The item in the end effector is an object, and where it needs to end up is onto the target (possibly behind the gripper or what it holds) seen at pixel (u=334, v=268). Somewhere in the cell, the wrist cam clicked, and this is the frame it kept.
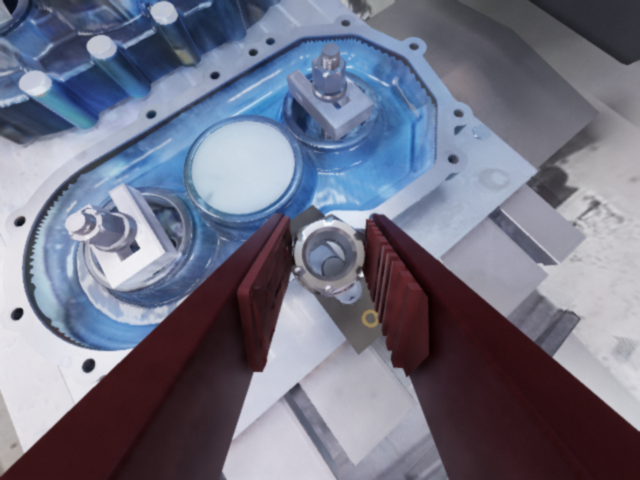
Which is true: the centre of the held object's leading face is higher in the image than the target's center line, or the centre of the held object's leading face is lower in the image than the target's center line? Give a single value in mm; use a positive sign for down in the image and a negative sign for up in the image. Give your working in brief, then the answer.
Bottom at (327, 258), target at (334, 268)
Gap along the axis ≈ 26.7 mm
Pushed straight on, it lands at (326, 264)
Its miss has a component of 3.7 px up in the image
Scale that way ≈ 1.77 px/mm
Offset = 3.7 / 1.77 = 2.1 mm
Answer: -2.1
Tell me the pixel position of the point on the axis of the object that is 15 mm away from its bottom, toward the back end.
(328, 255)
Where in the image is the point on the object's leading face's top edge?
(327, 223)
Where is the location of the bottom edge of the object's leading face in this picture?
(327, 296)
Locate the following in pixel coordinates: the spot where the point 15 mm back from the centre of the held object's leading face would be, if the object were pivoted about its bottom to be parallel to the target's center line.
(328, 253)
